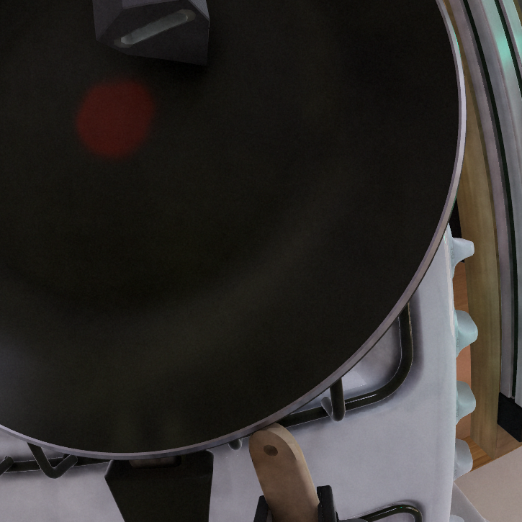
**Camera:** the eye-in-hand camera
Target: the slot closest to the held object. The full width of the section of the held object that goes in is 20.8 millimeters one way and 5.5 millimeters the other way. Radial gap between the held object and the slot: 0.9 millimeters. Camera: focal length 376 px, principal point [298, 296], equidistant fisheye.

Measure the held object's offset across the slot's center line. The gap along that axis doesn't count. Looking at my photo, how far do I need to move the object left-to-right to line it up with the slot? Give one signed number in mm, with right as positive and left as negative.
-5 mm
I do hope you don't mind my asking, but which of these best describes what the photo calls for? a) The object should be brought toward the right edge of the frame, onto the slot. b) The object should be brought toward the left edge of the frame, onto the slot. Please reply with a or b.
b
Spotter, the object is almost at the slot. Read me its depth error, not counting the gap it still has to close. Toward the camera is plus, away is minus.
-6 mm
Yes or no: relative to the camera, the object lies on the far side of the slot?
Yes
